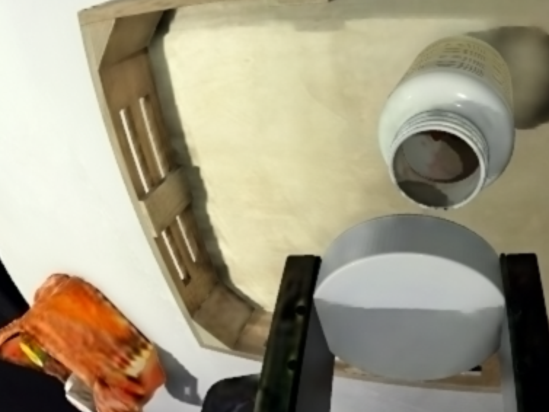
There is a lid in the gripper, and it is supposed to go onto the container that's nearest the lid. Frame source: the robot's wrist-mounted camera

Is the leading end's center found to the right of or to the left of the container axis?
right
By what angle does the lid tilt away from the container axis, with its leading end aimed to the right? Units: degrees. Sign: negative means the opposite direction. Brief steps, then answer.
Leading end at (411, 288)
10 mm back along its center line: (410, 323)
If it were straight, that would be at (403, 322)
The difference has a component of 7.0 px to the right
At about 5.1 px/mm, that's 7.0 / 5.1 = 1.4 mm
Its back end leans asin(1.4 / 10) = 8° that way, so its leading end points to the left
So: -8
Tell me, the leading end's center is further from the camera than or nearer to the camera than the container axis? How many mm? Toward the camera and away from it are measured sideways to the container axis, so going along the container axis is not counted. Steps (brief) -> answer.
Leading end at (411, 288), container at (435, 170)
Gap along the axis ≈ 70.2 mm
Pushed straight on, it lands at (448, 141)
Its miss has a component of 30.9 px nearer to the camera
Scale that way ≈ 2.52 px/mm
Offset = 30.9 / 2.52 = 12.3 mm
So: 12.3 mm nearer
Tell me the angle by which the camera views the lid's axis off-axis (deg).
46
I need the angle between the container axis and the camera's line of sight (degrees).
31
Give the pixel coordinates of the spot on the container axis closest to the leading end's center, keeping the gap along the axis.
(394, 320)
